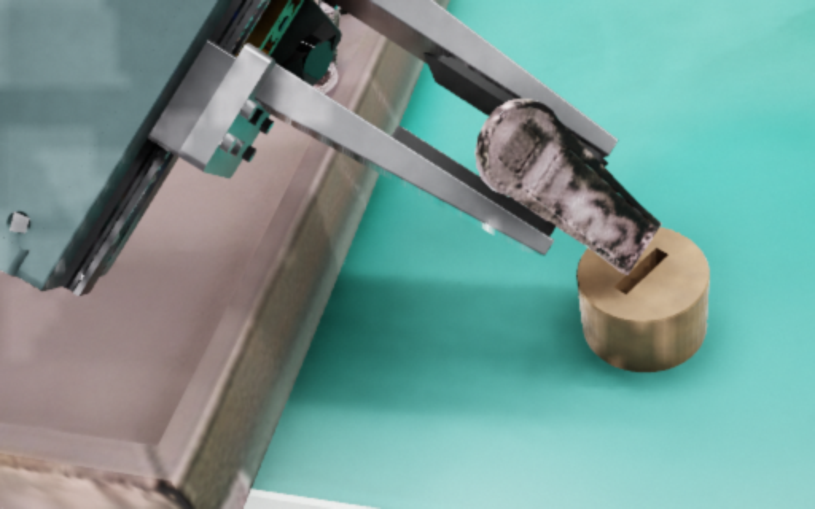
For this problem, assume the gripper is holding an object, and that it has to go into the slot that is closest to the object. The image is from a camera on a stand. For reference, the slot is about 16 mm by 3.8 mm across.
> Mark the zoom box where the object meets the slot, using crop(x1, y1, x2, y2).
crop(445, 0, 815, 370)
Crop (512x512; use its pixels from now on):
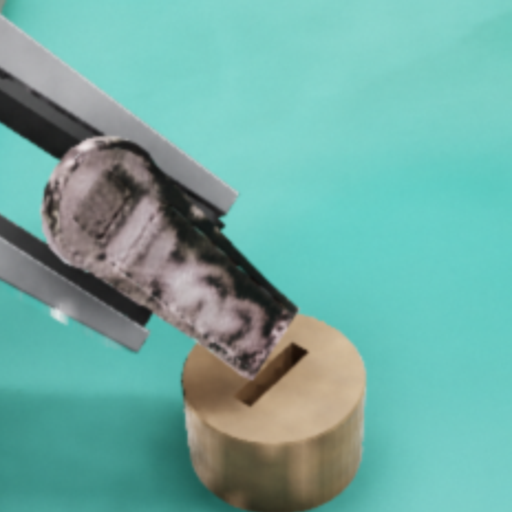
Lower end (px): [271, 342]
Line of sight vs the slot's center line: 41 degrees
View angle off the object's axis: 43 degrees
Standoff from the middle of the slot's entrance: 8 mm
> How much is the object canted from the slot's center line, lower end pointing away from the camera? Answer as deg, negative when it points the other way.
10
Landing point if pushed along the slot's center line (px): [272, 371]
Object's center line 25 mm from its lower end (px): [185, 272]
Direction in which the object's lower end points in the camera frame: [0.70, 0.43, 0.57]
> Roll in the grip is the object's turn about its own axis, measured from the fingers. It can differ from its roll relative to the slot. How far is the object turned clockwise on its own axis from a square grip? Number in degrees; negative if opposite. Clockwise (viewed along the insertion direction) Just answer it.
1
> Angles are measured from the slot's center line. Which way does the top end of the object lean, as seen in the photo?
Left
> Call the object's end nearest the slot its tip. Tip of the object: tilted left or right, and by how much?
Right by 30°
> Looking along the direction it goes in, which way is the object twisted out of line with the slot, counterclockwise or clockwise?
It's twisted 3° clockwise out of line.
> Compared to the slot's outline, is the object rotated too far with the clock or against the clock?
with
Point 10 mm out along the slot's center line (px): [270, 335]
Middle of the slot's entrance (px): [271, 374]
